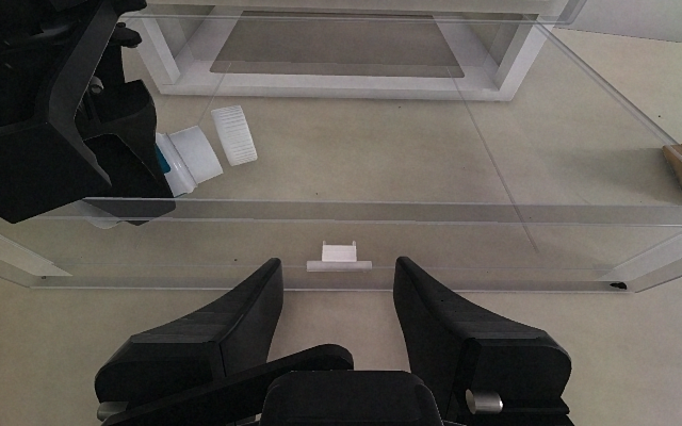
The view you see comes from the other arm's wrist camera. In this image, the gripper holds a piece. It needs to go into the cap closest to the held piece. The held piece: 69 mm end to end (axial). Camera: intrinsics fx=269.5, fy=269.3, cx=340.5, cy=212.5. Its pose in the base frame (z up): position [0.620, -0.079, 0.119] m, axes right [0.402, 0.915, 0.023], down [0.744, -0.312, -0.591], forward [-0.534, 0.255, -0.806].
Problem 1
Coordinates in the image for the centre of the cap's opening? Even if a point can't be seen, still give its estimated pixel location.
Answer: [221, 139]

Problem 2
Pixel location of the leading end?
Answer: [210, 150]

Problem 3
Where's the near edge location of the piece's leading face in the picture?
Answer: [212, 149]

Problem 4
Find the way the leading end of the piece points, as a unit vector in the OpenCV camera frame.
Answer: [0.80, -0.47, 0.37]

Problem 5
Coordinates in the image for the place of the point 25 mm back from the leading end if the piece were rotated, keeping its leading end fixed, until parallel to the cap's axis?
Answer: [166, 160]

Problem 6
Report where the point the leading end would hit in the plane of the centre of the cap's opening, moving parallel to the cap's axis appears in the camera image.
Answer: [223, 146]

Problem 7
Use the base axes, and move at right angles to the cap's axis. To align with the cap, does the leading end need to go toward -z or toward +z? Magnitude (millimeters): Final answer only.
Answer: -z, 1.7 mm

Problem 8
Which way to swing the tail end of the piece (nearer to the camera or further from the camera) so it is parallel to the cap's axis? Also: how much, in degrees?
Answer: further, 11°

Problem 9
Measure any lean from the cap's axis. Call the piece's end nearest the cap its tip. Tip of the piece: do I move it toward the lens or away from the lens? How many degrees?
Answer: Toward the lens, 11°

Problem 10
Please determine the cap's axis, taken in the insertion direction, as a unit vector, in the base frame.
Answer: [0.00, 1.00, 0.00]

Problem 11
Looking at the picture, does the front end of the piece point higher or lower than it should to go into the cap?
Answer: higher

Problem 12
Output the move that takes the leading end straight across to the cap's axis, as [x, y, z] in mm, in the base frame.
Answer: [-10.1, 0.0, -1.7]

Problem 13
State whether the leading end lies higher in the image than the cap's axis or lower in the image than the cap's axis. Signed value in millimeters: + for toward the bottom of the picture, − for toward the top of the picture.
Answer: 4.6

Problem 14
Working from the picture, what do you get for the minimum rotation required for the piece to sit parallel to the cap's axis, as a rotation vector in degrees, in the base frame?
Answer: [0, 0, -13]
